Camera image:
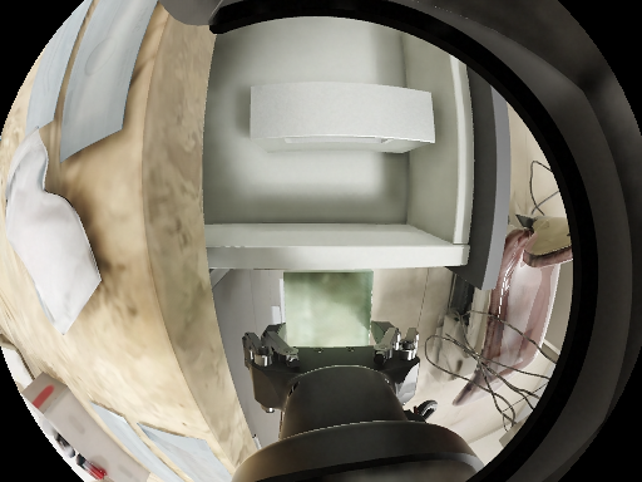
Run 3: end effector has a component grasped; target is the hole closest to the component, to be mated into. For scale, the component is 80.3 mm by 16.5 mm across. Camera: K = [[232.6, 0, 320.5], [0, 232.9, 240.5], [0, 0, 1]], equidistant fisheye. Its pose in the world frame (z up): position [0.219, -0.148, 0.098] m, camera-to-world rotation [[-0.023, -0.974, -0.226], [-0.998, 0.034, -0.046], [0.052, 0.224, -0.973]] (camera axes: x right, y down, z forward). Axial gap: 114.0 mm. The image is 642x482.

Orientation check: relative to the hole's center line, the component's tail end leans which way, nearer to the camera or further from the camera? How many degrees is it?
Nearer, 7 deg
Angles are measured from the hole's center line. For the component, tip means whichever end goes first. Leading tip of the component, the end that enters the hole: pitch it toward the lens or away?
Toward the lens
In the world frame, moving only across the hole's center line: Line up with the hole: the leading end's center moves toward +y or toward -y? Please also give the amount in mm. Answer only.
-y, 11.0 mm
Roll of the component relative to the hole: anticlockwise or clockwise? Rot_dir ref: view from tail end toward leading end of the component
Anticlockwise
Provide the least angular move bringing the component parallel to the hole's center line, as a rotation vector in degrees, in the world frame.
[0, -7, 1]
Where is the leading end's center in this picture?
(328, 269)
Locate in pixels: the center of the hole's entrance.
(338, 139)
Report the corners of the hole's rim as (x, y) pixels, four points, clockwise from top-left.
(289, 138), (388, 139), (382, 143), (291, 142)
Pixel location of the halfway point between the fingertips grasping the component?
(327, 323)
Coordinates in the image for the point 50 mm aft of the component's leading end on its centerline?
(328, 319)
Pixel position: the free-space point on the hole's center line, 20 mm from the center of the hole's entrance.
(339, 162)
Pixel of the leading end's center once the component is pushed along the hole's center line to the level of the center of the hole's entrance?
(325, 139)
